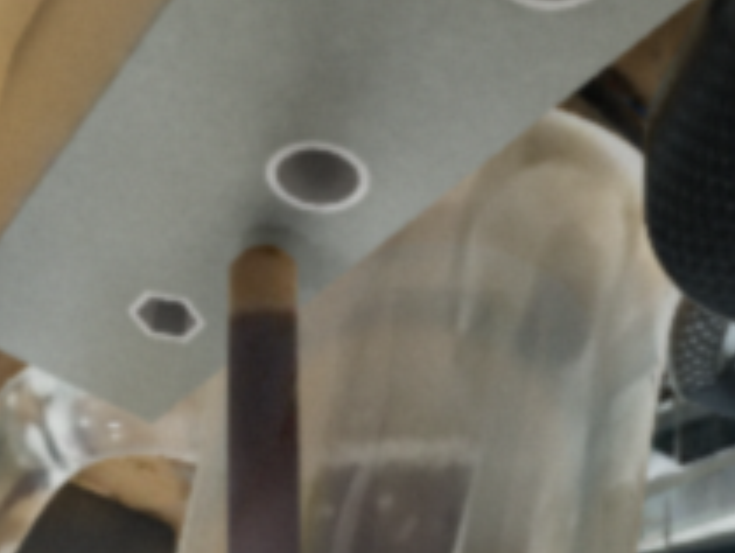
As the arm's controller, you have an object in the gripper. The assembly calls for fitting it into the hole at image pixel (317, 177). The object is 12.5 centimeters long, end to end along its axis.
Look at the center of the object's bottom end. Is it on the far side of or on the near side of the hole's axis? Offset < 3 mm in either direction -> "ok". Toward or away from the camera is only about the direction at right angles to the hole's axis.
far side

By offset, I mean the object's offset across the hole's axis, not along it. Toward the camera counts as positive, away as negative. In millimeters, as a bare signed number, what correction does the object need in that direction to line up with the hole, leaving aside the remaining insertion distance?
11
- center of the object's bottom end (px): (263, 259)
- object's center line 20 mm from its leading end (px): (262, 415)
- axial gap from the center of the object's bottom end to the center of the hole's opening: 3 mm
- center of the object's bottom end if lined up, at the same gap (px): (313, 199)
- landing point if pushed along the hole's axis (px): (267, 239)
